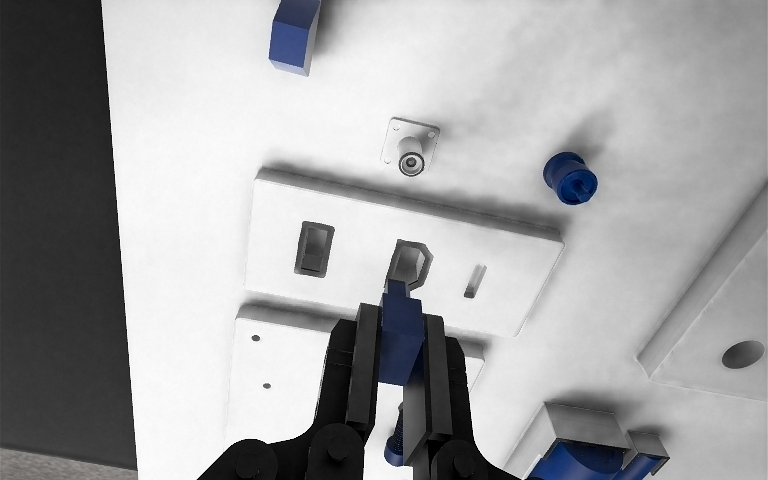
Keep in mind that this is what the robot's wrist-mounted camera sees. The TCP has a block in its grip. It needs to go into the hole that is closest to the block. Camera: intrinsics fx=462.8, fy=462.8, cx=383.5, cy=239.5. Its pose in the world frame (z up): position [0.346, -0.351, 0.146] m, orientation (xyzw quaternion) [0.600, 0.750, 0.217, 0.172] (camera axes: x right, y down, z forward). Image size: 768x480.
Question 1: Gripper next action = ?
Shift the block 6 mm to the right and 6 mm further from the camera. Then slide it straight in.
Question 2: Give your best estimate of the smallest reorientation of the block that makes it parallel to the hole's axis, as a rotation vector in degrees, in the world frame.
[0, -1, 0]
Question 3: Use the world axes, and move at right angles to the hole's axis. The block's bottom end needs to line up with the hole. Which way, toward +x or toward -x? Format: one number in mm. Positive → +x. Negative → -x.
4
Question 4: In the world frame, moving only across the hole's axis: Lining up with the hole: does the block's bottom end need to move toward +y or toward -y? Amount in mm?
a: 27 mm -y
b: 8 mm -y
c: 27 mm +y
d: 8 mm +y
d
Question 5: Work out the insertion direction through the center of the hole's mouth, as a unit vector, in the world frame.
[0.00, 0.00, -1.00]
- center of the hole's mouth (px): (409, 267)
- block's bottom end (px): (393, 299)
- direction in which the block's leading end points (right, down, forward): [0.01, -0.55, 0.84]
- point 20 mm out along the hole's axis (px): (411, 301)
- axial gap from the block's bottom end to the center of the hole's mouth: 26 mm
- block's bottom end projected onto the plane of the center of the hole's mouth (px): (392, 254)
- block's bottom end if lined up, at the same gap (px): (412, 313)
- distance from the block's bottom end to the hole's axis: 9 mm
